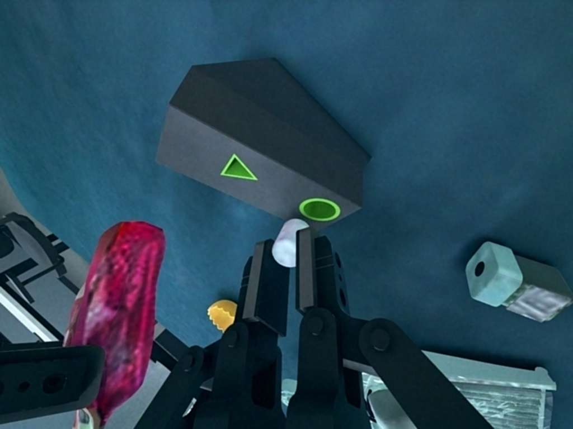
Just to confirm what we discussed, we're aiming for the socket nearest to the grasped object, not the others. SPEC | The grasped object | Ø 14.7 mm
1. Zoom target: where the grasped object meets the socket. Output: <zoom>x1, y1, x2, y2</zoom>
<zoom>250, 200, 360, 310</zoom>
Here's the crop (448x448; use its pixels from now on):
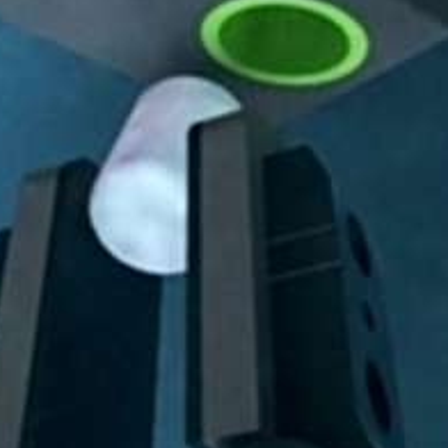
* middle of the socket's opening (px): (283, 42)
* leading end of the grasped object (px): (191, 125)
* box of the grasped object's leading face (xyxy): [134, 72, 250, 176]
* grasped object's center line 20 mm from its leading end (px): (155, 216)
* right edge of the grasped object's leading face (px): (250, 137)
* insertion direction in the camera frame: [0.16, -0.85, 0.51]
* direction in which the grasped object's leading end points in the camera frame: [0.23, -0.44, 0.87]
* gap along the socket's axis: 7 mm
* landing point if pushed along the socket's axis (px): (200, 74)

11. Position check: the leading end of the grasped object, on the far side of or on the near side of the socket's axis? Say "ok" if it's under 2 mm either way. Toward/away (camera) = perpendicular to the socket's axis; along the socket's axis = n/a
far side

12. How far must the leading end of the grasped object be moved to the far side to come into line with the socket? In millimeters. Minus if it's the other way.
-10

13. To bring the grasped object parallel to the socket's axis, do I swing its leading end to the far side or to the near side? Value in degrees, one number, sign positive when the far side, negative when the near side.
-31.4
